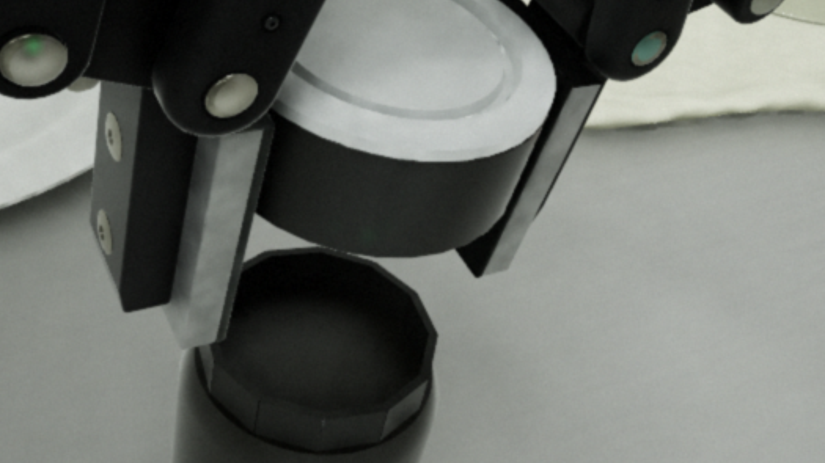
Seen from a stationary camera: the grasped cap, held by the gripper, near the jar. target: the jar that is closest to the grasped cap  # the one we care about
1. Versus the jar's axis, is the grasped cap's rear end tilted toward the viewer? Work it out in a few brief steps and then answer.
If it were straight, the grasped cap would be seen about 56° from end-on
It's seen about 52° from end-on
Its rear end leans 56 - 52 = 4° toward the viewer, so its leading end points away from the viewer
Final answer: yes
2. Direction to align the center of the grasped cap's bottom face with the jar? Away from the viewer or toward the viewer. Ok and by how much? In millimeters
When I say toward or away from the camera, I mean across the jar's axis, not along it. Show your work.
Leading end at (359, 142), jar at (322, 324)
Gap along the axis ≈ 34.0 mm
Pushed straight on, it lands at (320, 326)
Its miss has a component of 2.0 px toward the viewer
Scale that way ≈ 4.76 px/mm
Offset = 2.0 / 4.76 = 0.4 mm
Final answer: away, 0.4 mm
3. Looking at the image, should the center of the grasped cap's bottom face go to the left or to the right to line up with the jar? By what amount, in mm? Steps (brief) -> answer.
Leading end at (359, 142), jar at (322, 324)
Gap along the axis ≈ 34.0 mm
Pushed straight on, it lands at (320, 326)
Its miss has a component of 1.7 px to the left
Scale that way ≈ 6.66 px/mm
Offset = 1.7 / 6.66 = 0.3 mm
Final answer: right, 0.3 mm
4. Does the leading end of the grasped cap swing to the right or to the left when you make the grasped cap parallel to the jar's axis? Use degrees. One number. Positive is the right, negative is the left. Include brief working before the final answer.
Leading end at (359, 142)
10 mm back along its center line: (377, 80)
If it were straight, that would be at (373, 76)
The difference has a component of 5.1 px to the right
At about 8.15 px/mm, that's 5.1 / 8.15 = 0.6 mm
Its rear end leans asin(0.6 / 10) = 3° that way, so its leading end points to the left
Final answer: +3
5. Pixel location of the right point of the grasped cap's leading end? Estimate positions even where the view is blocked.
(512, 182)
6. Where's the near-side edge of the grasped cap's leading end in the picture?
(334, 252)
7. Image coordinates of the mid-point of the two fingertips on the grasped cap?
(320, 264)
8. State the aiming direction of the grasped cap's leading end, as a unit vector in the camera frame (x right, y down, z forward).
[-0.23, 0.73, 0.64]
